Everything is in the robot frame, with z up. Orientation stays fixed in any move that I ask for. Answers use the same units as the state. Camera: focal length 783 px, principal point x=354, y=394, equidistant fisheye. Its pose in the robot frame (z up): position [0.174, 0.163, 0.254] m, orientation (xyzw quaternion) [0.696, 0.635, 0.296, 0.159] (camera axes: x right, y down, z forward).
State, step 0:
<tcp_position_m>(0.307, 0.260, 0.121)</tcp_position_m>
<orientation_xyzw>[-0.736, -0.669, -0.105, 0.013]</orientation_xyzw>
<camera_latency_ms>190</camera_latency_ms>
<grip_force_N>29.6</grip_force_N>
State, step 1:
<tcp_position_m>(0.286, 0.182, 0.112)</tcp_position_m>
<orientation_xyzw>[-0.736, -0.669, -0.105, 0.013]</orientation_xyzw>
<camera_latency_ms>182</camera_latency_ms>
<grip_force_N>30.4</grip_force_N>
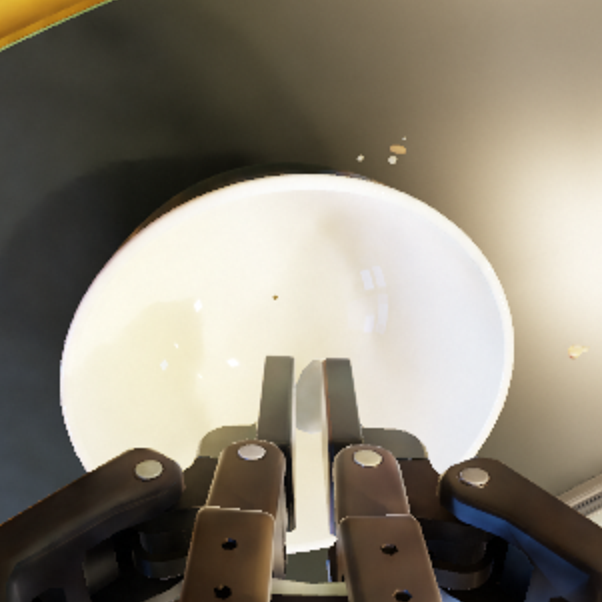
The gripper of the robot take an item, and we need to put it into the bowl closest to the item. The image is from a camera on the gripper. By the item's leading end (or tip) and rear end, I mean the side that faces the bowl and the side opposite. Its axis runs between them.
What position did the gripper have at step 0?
(0.307, 0.260, 0.121)
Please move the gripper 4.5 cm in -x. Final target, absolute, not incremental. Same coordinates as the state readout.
(0.241, 0.182, 0.112)
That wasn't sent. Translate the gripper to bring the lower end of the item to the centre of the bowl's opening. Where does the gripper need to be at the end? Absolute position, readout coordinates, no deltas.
(0.293, 0.178, 0.104)
